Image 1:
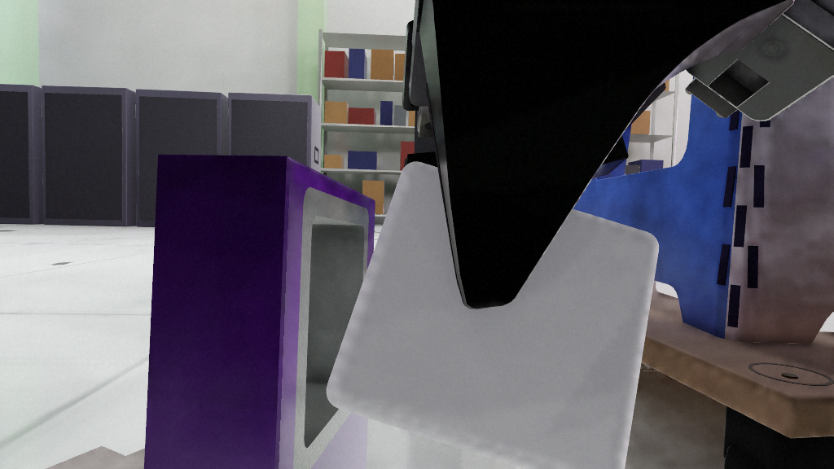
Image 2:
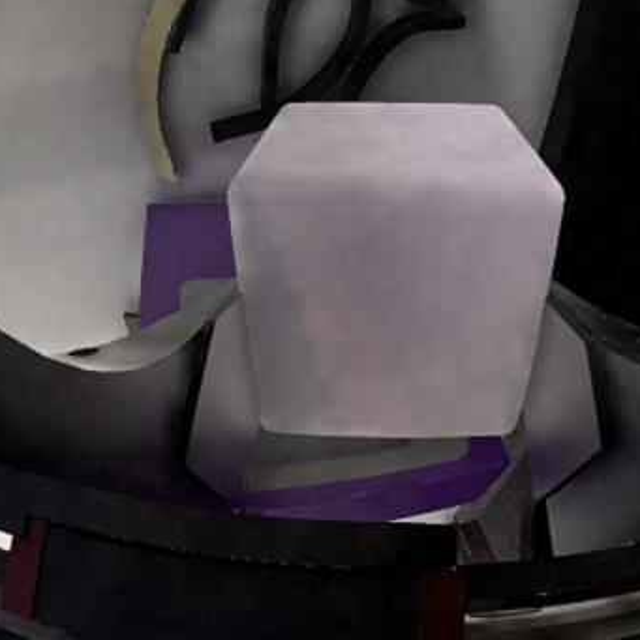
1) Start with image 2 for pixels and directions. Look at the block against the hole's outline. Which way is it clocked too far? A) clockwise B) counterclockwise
A

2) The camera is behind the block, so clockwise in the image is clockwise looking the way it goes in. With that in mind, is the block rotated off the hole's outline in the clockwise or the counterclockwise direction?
It's rotated off in the clockwise direction.

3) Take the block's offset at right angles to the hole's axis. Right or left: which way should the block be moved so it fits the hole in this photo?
left

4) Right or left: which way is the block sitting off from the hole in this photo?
right

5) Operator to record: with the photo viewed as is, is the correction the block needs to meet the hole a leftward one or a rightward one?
Leftward

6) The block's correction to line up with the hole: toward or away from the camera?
Away

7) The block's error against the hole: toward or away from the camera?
Toward

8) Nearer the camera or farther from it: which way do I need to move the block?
Farther from it.

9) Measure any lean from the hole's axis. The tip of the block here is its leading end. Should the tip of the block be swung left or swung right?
It should be swung left.

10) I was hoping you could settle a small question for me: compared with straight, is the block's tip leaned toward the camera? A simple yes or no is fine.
Yes

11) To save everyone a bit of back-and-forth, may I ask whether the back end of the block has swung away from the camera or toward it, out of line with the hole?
Away
